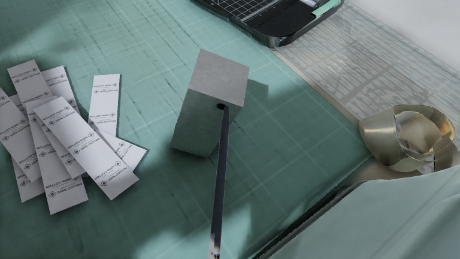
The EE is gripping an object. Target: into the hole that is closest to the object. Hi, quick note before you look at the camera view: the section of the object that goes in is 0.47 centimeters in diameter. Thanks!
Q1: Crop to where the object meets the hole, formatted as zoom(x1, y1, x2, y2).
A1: zoom(180, 60, 280, 160)
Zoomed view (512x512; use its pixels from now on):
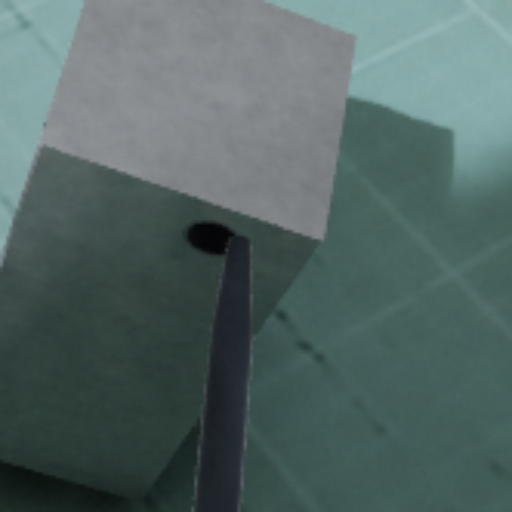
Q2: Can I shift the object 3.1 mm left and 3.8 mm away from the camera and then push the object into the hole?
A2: Not yet. Tilt the object's back end 5.4° left, pivoting on its leading end. Then make that move, and guide it straight in.
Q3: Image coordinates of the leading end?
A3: x=239, y=242
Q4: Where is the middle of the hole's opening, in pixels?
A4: x=211, y=238
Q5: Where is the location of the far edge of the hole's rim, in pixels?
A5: x=209, y=253
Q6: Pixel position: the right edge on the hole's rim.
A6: x=236, y=243
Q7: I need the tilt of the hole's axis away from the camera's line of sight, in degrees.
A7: 53.0
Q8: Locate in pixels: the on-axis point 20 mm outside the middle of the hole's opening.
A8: x=179, y=384
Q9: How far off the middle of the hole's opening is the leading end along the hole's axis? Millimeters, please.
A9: 2.6 mm
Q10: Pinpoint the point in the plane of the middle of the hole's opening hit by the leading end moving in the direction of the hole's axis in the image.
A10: x=243, y=224
